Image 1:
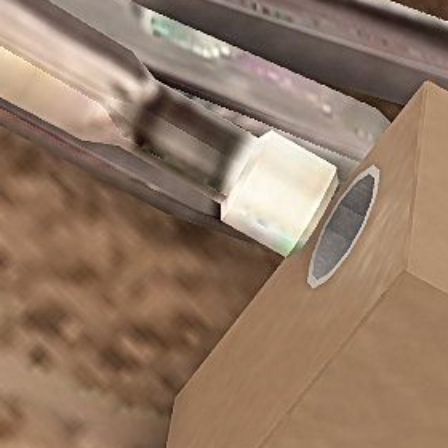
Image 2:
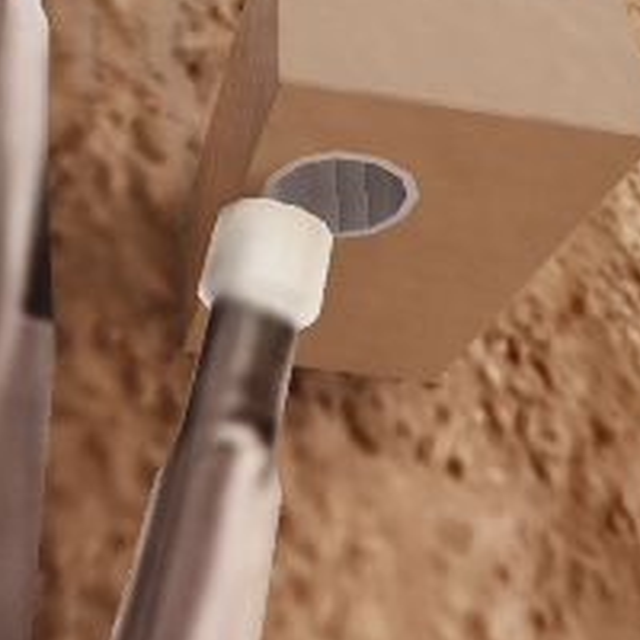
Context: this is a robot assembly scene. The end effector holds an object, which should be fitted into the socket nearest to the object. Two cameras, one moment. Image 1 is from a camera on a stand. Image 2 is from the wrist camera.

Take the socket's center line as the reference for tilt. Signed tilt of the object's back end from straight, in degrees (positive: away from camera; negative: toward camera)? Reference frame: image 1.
+11°
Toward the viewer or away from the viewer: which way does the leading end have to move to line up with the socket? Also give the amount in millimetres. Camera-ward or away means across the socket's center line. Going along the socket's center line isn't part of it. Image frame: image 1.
Toward, 11.7 mm
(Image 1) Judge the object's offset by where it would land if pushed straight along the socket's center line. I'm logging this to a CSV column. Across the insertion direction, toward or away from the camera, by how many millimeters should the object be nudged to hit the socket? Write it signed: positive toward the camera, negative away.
11.7
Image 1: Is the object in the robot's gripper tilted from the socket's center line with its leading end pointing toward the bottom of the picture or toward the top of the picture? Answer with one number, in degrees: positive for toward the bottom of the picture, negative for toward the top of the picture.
+1
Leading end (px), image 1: (318, 216)
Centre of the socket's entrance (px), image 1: (343, 226)
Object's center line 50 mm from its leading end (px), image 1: (92, 87)
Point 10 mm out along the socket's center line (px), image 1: (298, 202)
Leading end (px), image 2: (275, 221)
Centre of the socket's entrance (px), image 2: (338, 197)
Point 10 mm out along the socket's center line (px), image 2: (340, 247)
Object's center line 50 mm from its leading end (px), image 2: (212, 508)
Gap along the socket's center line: 2.1 mm
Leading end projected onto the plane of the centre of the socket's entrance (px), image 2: (275, 211)
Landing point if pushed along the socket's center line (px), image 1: (328, 221)
